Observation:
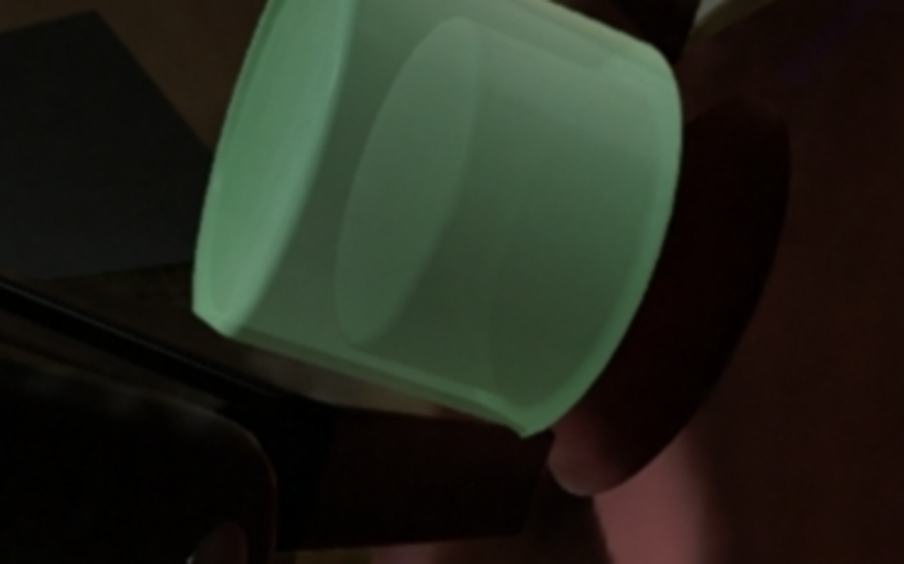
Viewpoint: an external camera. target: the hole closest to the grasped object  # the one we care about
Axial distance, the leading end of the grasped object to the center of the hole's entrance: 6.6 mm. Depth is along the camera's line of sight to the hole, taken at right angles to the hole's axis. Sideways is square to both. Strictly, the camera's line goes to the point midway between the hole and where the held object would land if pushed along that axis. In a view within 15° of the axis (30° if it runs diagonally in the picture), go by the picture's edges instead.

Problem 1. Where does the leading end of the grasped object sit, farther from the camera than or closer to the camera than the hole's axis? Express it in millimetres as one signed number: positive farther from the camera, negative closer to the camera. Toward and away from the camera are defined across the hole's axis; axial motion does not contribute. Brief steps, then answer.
Leading end at (570, 248), hole at (653, 299)
Gap along the axis ≈ 6.6 mm
Pushed straight in, it lands at (659, 290)
Its miss has a component of 1.5 px closer to the camera
Scale that way ≈ 6.42 px/mm
Offset = 1.5 / 6.42 = 0.2 mm
Answer: -0.2
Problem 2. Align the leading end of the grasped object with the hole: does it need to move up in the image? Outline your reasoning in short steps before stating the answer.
Leading end at (570, 248), hole at (653, 299)
Gap along the axis ≈ 6.6 mm
Pushed straight in, it lands at (659, 290)
Its miss has a component of 10.6 px up in the image
Scale that way ≈ 16.54 px/mm
Offset = 10.6 / 16.54 = 0.6 mm
Answer: No
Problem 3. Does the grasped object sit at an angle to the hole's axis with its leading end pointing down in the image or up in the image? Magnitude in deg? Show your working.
Leading end at (570, 248)
20 mm back along its center line: (268, 137)
If it were straight, that would be at (274, 109)
The difference has a component of 28.1 px down in the image
At about 18.41 px/mm, that's 28.1 / 18.41 = 1.5 mm
Its tail end leans asin(1.5 / 20) = 4° that way, so its leading end points up in the image
Answer: Up, 4°
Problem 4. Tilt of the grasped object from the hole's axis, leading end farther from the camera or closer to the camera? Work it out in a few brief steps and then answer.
If it were straight, the grasped object would be seen about 70° from end-on
It's seen about 66° from end-on
Its tail end leans 70 - 66 = 4° closer to the camera, so its leading end points farther from the camera
Answer: Farther
